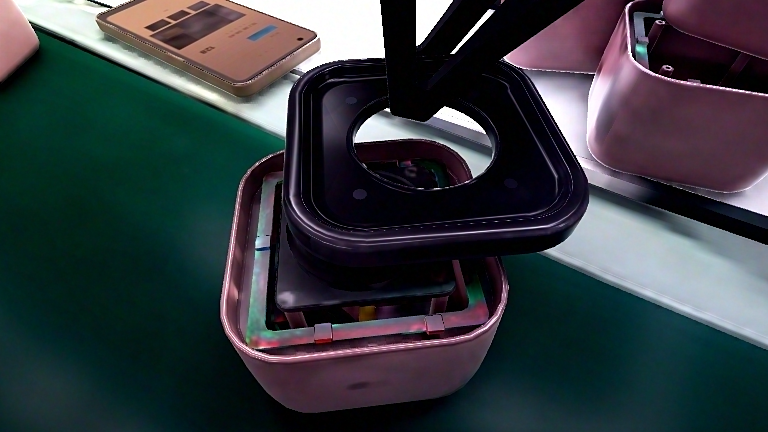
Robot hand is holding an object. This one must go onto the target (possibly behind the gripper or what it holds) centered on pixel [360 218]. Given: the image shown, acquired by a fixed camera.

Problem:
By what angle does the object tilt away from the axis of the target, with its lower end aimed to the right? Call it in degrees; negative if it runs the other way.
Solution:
-1

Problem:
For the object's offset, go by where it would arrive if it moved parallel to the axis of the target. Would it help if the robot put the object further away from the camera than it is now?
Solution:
No

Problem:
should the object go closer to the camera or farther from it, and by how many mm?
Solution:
closer to the camera, 24 mm

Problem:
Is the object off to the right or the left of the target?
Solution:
It's off to the right.

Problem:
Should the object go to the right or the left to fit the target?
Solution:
It should go to the left.

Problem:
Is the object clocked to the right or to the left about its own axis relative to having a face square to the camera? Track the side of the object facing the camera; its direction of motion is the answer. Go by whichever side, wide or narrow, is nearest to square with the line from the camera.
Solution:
right

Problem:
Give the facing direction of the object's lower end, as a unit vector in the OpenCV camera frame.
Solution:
[-0.01, 0.62, 0.78]

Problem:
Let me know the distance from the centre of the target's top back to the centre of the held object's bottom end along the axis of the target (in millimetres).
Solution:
8

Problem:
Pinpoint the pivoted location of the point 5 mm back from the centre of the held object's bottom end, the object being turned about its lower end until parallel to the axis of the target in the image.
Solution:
(423, 137)

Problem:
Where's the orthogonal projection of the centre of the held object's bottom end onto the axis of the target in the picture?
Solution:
(358, 202)

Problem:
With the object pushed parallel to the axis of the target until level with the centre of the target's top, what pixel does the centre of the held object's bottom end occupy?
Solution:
(421, 165)
